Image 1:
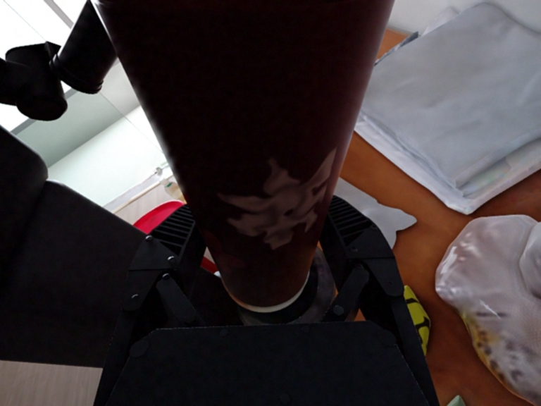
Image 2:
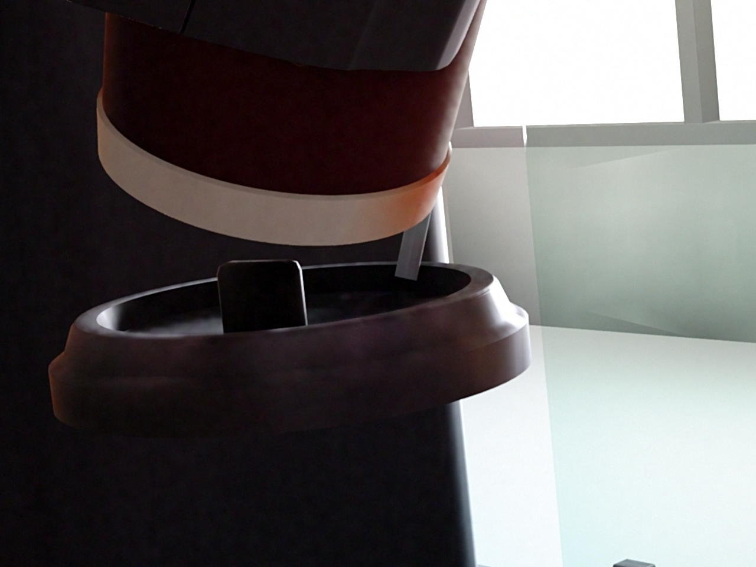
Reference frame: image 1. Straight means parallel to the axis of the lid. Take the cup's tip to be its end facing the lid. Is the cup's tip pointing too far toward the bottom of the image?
Yes
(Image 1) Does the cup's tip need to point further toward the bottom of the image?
No
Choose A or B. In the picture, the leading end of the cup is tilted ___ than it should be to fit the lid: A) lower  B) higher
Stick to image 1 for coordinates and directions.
A
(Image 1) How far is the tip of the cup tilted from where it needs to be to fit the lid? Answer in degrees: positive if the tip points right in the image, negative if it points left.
-23°
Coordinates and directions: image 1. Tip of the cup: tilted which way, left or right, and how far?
23° to the left
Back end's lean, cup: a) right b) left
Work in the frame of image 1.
a
